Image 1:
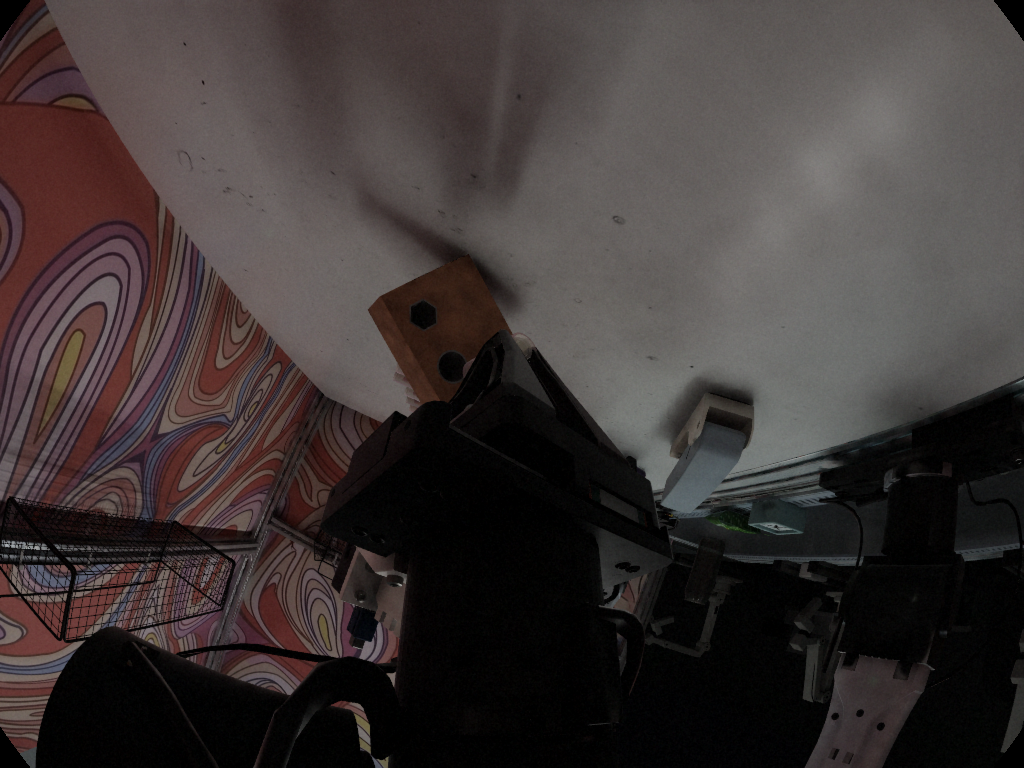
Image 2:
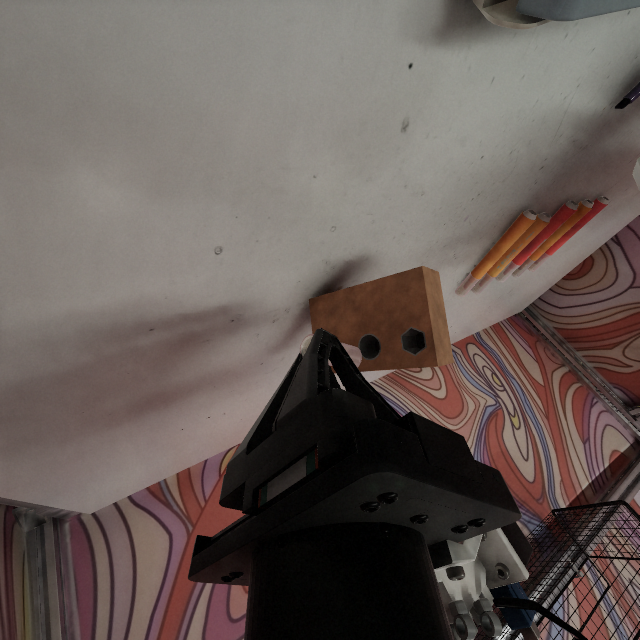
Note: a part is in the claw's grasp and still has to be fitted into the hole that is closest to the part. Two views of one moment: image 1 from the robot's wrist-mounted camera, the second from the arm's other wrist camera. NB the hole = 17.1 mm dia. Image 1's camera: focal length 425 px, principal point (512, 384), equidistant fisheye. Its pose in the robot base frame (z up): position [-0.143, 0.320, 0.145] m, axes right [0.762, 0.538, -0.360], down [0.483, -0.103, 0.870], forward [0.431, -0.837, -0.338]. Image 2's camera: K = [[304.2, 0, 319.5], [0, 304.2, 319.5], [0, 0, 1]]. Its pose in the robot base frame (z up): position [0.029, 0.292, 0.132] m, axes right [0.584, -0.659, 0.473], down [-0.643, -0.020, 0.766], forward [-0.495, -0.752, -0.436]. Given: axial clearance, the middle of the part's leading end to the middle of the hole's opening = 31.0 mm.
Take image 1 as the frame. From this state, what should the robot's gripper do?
Tilt the part's rear end 9° toward the bottom of the picture and 13° to the near side, pivoting on its leading end. Shift the part 7.8 mm toward the top of the picture and 4.7 mm to the far side. Then push it straight in.
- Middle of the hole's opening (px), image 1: (452, 366)
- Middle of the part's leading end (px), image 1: (475, 375)
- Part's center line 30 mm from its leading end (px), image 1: (514, 353)
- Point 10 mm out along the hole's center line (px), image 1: (460, 364)
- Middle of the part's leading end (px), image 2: (352, 358)
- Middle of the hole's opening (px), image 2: (369, 346)
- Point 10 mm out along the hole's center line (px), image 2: (361, 347)
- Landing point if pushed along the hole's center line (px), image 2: (378, 355)
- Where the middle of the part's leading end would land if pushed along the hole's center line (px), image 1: (449, 382)
